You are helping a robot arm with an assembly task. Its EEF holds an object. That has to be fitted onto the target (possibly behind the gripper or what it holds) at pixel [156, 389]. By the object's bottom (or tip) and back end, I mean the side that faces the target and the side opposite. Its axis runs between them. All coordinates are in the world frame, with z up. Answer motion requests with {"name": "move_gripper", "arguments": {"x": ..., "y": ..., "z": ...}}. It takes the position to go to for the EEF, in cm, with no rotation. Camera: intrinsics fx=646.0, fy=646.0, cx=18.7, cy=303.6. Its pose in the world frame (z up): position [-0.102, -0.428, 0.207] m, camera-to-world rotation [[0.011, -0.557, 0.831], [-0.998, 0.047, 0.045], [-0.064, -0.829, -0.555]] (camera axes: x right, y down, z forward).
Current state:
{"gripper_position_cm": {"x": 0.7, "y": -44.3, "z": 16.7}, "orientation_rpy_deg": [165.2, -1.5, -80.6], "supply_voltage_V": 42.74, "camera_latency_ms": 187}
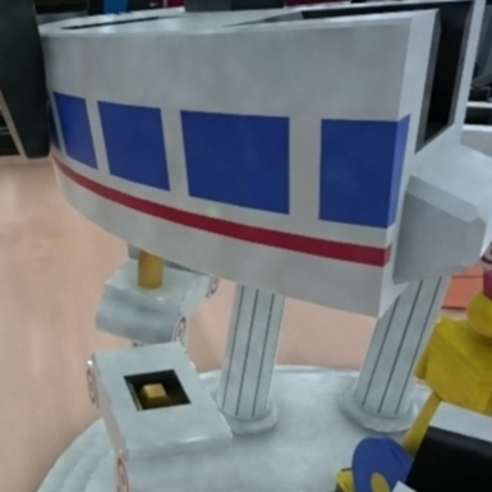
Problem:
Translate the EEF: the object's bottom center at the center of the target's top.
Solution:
{"name": "move_gripper", "arguments": {"x": 0.9, "y": -44.3, "z": 11.8}}

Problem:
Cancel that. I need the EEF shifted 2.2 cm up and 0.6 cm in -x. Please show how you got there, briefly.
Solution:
Now at {"x": 0.7, "y": -44.3, "z": 16.7}
Move by {"x": -0.6, "y": 0.0, "z": 2.2}
x: 0.7 - 0.6 = 0.1
y: -44.3 + 0.0 = -44.3
z: 16.7 + 2.2 = 18.9
Final answer: {"name": "move_gripper", "arguments": {"x": 0.1, "y": -44.3, "z": 18.9}}
